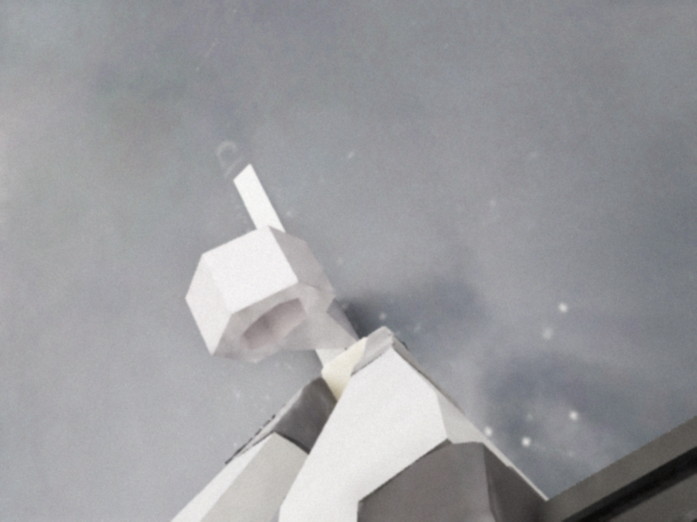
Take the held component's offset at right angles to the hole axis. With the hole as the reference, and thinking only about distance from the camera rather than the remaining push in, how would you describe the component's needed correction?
Further from the camera

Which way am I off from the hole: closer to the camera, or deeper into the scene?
Closer to the camera.

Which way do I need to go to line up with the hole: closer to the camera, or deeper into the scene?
Deeper into the scene.

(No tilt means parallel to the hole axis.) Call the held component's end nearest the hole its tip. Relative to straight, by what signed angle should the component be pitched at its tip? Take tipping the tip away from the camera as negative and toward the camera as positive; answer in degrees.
-13.3°

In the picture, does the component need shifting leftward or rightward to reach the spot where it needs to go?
It needs shifting leftward.

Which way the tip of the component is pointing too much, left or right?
It points too much to the left.

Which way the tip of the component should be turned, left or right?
It should be turned to the right.

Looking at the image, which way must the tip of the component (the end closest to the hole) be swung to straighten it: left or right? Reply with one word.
right
